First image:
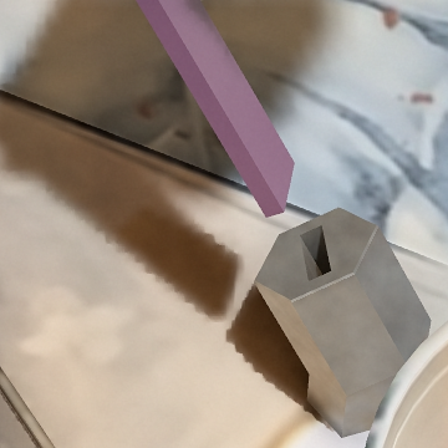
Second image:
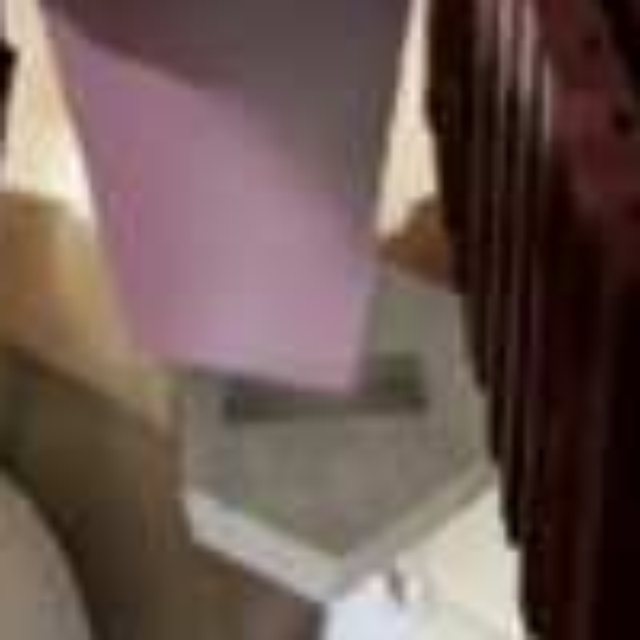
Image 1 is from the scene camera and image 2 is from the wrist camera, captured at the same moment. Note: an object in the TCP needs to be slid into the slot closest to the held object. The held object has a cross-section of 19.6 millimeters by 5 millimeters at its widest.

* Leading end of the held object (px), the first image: [280, 190]
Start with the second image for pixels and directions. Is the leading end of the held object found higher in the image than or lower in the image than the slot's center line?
Lower
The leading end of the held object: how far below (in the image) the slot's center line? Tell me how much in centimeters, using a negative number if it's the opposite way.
0.24
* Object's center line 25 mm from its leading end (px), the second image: [242, 258]
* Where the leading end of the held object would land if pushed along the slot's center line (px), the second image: [251, 411]
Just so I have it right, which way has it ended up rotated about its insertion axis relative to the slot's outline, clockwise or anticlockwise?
Clockwise
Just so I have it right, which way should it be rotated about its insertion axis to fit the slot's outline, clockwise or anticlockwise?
Anticlockwise
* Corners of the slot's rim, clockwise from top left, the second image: [222, 364], [423, 350], [429, 411], [225, 426]
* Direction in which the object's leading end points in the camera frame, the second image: [-0.04, 0.45, 0.89]
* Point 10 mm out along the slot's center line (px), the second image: [328, 364]
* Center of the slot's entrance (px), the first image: [315, 252]
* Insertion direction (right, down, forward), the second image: [-0.03, 0.44, 0.90]
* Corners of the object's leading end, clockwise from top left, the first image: [276, 168], [294, 162], [284, 212], [265, 217]
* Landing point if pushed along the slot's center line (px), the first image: [325, 267]
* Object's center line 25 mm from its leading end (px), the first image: [235, 113]
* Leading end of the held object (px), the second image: [246, 345]
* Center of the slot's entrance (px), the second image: [325, 388]
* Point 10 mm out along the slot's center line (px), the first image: [298, 224]
